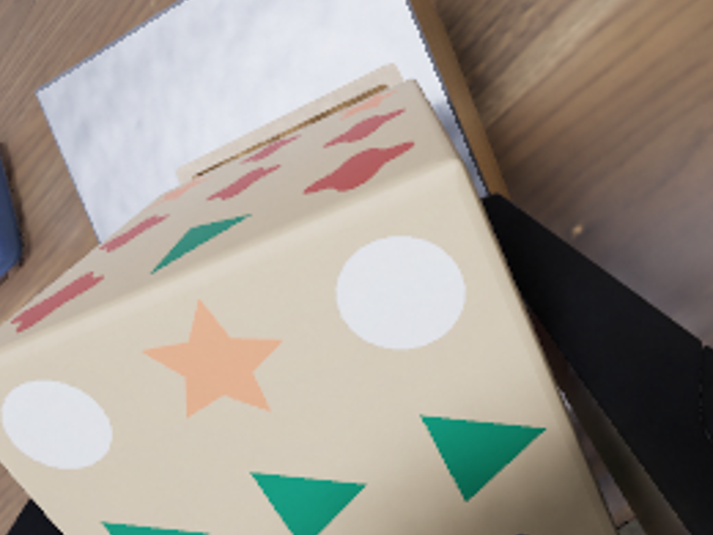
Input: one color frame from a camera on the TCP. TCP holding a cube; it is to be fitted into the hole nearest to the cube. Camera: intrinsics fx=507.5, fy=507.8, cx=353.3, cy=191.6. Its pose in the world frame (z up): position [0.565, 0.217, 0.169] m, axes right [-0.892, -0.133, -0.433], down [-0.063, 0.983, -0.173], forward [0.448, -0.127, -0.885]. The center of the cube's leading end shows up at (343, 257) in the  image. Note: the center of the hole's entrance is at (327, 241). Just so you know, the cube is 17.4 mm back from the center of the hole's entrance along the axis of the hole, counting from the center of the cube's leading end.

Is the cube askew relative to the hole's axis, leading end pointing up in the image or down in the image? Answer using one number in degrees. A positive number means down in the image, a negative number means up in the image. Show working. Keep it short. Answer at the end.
Leading end at (343, 257)
50 mm back along its center line: (314, 451)
If it were straight, that would be at (214, 365)
The difference has a component of 81.0 px down in the image
At about 8.04 px/mm, that's 81.0 / 8.04 = 10.1 mm
Its tail end leans asin(10.1 / 50) = 12° that way, so its leading end points up in the image
Answer: -12
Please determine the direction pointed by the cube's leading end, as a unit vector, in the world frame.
[0.40, -0.45, -0.80]
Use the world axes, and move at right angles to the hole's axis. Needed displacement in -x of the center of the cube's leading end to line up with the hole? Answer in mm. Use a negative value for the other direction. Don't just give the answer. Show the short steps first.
Move right ≈ -9.7 mm, along [-0.98, -0.06, -0.18]
Move down in the image ≈ 1.0 mm, along [0.00, 0.96, -0.29]
x: -9.7 × -0.98 + 1.0 × 0.0 = 9.5 mm
Answer: -9.5
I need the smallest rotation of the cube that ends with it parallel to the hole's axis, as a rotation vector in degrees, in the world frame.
[11, 13, -2]
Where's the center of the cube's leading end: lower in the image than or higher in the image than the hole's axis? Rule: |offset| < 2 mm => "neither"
neither
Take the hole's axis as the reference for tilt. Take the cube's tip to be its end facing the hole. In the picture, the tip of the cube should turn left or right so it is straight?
right
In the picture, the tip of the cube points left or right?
left
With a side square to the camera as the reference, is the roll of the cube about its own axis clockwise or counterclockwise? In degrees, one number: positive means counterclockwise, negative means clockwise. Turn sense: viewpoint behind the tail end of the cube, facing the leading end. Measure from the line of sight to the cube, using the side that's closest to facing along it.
33
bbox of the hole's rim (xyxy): [189, 81, 485, 379]
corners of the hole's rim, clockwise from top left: (189, 177), (387, 81), (485, 315), (275, 379)
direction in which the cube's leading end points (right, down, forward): [0.05, -0.33, 0.94]
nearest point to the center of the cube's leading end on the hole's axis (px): (300, 259)
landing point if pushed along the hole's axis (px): (364, 239)
